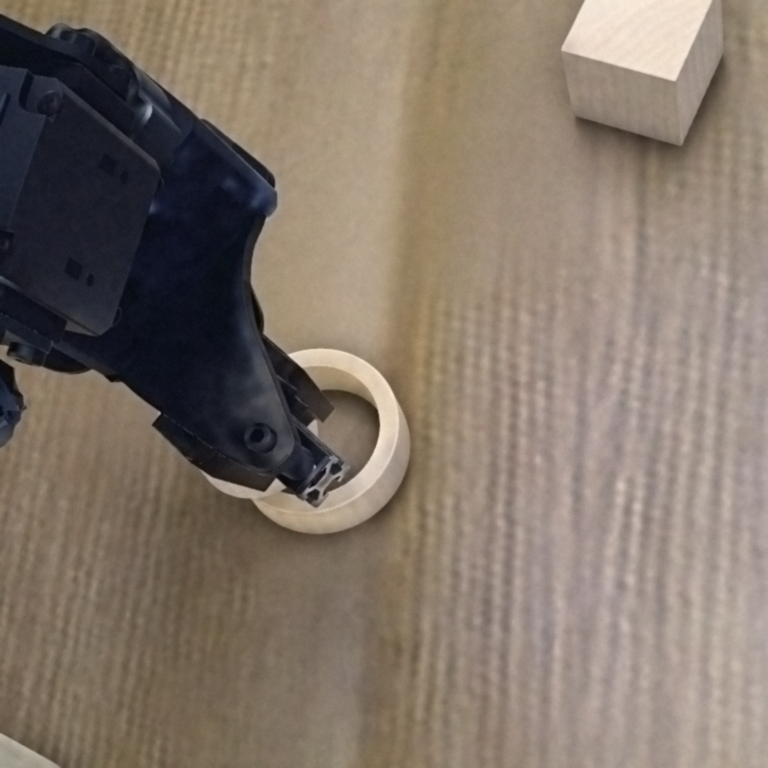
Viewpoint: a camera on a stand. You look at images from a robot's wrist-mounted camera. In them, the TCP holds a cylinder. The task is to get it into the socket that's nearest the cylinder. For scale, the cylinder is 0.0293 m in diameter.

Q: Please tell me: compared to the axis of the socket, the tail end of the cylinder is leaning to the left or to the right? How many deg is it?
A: left, 1°
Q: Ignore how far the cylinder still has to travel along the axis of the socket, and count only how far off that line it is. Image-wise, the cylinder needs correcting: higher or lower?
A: Higher
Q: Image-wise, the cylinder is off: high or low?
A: Low
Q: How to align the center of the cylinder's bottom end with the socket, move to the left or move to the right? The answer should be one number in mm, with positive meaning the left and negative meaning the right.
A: -12
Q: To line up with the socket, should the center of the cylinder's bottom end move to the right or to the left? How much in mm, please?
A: right, 12 mm
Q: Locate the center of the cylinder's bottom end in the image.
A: (257, 440)
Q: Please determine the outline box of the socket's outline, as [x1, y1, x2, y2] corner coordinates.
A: [242, 364, 379, 495]
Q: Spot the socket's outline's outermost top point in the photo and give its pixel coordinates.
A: (312, 364)
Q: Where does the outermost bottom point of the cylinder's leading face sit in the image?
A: (255, 498)
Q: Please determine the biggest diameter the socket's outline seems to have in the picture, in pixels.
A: 141 px
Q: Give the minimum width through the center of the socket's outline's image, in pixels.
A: 125 px
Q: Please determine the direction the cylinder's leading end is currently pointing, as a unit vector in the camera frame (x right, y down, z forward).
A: [0.21, 0.42, 0.88]
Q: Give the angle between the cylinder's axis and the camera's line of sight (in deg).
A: 28°
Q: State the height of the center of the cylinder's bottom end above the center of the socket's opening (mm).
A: 1 mm
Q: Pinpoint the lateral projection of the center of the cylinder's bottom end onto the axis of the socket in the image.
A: (309, 426)
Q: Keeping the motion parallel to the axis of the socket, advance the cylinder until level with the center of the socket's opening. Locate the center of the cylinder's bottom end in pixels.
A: (258, 442)
